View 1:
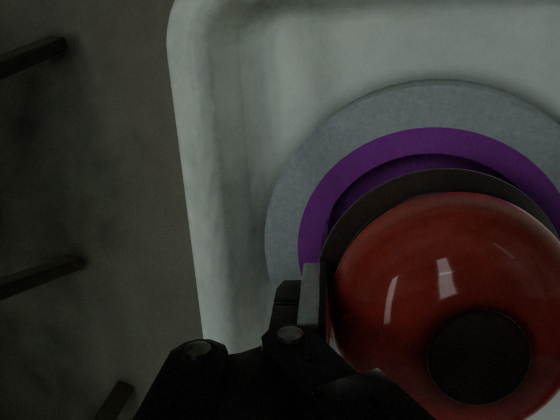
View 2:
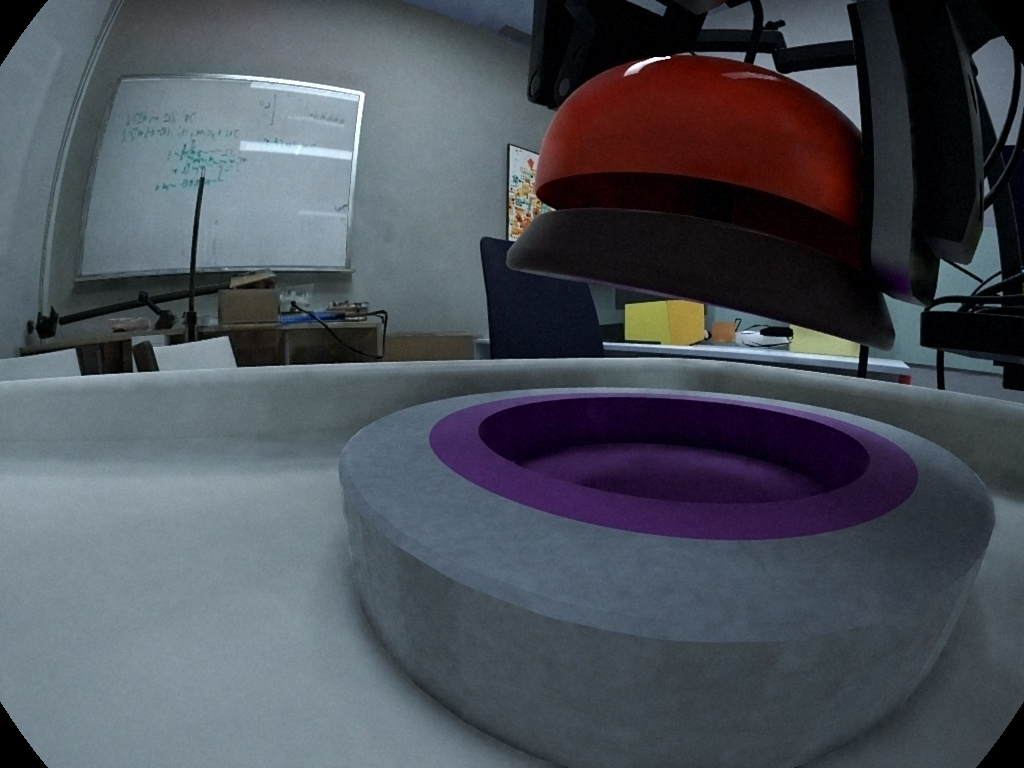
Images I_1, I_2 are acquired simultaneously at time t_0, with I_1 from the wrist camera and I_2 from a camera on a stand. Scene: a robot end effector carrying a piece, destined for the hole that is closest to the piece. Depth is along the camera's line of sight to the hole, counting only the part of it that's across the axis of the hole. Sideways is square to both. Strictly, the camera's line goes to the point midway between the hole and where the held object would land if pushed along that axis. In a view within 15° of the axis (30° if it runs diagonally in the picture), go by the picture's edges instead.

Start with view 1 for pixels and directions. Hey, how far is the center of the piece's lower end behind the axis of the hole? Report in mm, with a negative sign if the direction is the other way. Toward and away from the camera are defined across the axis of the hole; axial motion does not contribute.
-2
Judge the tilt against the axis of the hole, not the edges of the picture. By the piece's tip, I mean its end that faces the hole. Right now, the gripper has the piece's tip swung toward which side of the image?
Left
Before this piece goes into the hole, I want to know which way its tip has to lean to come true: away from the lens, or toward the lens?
Toward the lens
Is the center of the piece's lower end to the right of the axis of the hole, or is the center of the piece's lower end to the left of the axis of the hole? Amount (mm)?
Right, 2 mm
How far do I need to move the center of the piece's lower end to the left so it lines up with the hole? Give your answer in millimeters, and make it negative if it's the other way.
+2
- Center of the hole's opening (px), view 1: (428, 259)
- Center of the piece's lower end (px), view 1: (436, 284)
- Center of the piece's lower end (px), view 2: (697, 305)
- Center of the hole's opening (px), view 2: (673, 427)
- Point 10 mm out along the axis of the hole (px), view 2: (677, 373)
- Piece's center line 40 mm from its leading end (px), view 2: (720, 104)
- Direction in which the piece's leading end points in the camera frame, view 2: [-0.14, 0.95, 0.27]
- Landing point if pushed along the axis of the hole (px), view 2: (691, 428)
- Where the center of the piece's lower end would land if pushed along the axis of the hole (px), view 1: (436, 253)
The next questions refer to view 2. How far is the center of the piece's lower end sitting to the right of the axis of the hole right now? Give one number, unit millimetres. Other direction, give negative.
+3
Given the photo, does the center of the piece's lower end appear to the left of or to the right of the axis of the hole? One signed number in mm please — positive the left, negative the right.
-3
